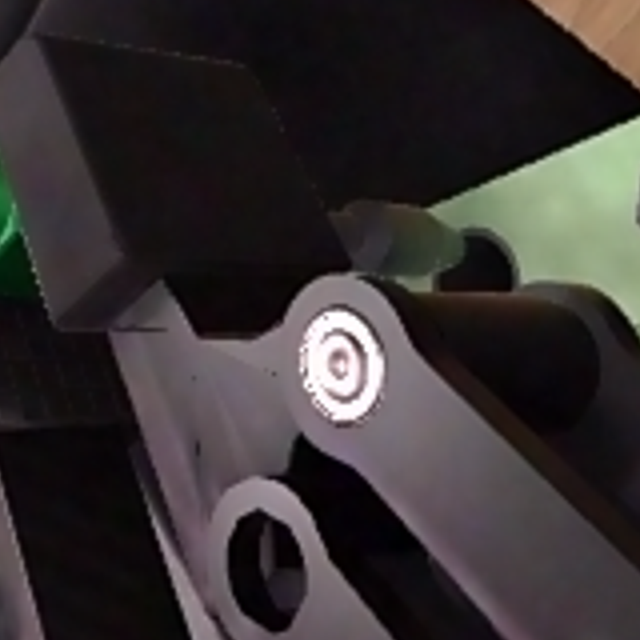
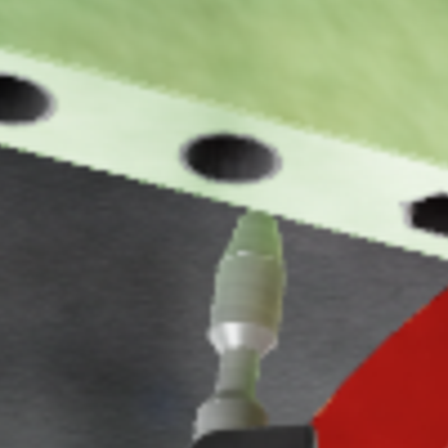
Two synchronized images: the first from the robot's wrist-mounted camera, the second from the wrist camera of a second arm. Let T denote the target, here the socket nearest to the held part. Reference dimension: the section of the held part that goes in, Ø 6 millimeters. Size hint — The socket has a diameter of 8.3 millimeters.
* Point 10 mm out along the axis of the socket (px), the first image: (401, 272)
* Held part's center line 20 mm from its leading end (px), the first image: (291, 227)
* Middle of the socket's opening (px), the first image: (475, 281)
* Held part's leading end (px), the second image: (258, 217)

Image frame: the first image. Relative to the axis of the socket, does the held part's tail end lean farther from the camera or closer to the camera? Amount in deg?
0°

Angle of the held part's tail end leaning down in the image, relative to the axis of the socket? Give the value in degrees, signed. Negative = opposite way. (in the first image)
0

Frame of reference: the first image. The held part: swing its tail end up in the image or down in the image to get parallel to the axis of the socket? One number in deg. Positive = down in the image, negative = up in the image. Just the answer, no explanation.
0
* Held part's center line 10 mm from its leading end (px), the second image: (245, 320)
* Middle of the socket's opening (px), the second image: (230, 158)
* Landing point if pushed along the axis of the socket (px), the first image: (495, 253)

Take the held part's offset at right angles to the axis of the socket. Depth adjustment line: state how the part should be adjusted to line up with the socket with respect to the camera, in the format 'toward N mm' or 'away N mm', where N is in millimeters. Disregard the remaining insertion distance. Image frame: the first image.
away 2.1 mm

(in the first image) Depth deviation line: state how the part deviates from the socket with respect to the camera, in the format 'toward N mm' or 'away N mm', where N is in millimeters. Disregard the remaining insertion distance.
toward 2.1 mm
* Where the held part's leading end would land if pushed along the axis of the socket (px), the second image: (266, 158)
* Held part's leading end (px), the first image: (452, 247)

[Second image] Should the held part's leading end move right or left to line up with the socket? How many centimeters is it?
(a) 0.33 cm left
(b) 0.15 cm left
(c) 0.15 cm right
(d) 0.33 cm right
a
